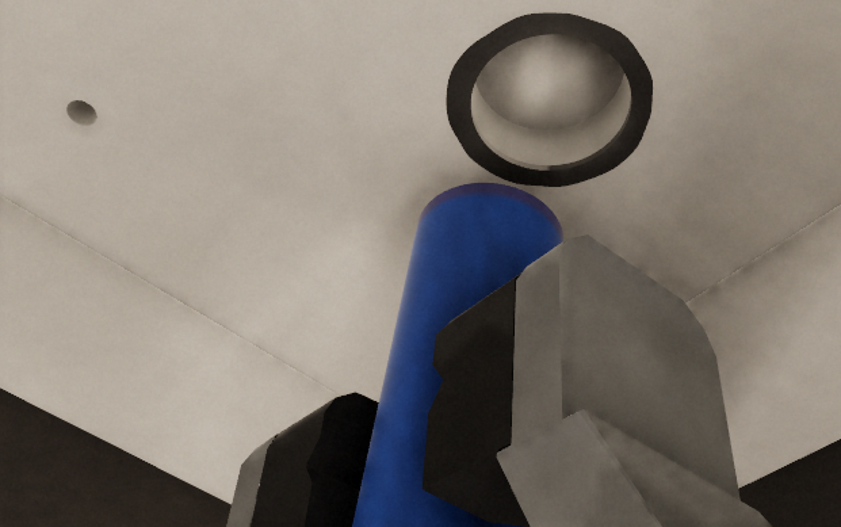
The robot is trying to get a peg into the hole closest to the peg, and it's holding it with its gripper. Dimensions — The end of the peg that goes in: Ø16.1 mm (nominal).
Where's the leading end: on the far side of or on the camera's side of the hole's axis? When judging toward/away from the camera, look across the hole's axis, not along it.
Far side
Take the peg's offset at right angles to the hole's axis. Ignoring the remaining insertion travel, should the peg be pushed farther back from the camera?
No.
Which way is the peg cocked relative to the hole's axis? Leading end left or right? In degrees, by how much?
4.1° right
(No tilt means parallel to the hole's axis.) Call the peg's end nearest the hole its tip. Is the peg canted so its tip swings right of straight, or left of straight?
Right
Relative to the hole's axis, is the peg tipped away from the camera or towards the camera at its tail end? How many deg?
2.5° away
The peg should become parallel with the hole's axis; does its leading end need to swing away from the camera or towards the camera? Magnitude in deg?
2.5° away
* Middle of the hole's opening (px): [550, 105]
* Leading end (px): [489, 236]
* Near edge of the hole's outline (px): [552, 33]
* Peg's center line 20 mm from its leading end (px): [469, 380]
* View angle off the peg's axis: 43.1°
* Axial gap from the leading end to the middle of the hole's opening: 8.6 mm
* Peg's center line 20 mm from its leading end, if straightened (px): [484, 374]
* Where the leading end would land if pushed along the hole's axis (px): [491, 188]
